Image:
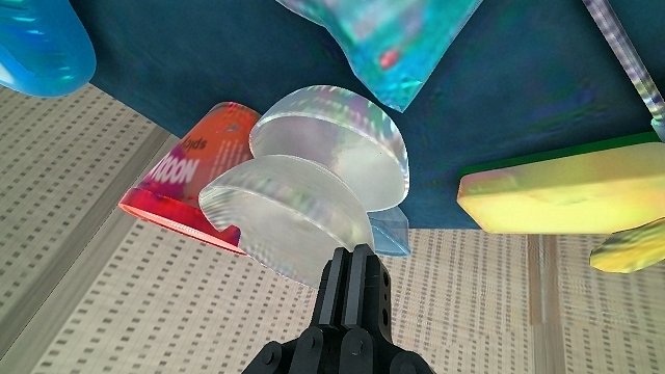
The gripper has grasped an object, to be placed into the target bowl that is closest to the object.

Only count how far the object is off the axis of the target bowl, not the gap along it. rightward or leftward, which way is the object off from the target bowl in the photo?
leftward
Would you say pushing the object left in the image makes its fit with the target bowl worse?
Yes
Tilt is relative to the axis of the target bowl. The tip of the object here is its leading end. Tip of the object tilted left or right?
Right
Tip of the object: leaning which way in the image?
Right
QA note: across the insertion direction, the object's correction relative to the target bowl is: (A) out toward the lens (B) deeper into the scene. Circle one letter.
A
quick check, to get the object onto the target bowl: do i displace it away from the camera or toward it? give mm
toward the camera, 10.7 mm
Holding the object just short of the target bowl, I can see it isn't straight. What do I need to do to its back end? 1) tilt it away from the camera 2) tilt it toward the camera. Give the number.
1
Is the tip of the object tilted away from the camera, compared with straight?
Yes
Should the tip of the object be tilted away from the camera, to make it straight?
No
